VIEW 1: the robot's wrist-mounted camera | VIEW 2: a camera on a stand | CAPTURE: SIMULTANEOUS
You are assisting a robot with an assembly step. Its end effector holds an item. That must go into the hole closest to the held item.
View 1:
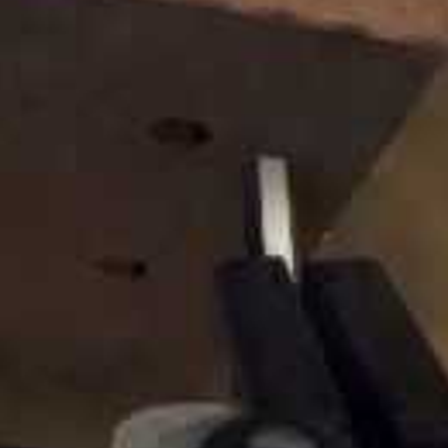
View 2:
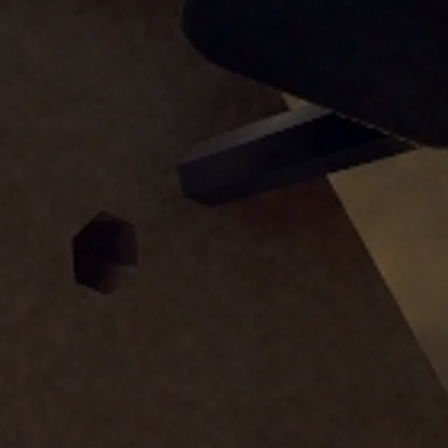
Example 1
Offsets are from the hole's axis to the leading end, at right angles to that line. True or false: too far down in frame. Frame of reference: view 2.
False
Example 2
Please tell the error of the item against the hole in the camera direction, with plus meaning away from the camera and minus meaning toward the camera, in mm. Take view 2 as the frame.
+6 mm
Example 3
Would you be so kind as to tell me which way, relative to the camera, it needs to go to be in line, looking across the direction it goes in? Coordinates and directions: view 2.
Toward the camera
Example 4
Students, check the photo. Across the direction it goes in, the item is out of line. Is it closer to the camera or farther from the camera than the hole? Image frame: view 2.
Farther
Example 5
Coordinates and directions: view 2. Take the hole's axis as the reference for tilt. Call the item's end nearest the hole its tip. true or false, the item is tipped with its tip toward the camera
false
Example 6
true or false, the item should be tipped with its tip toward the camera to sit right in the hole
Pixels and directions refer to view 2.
true
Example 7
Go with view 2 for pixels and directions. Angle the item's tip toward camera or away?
toward
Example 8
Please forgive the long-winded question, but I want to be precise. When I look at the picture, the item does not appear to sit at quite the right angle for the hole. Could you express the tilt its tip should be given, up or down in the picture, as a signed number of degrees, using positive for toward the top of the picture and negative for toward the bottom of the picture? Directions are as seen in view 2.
+13°
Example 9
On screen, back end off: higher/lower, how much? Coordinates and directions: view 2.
Higher, 13°
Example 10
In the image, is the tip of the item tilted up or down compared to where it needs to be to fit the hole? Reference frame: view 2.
down
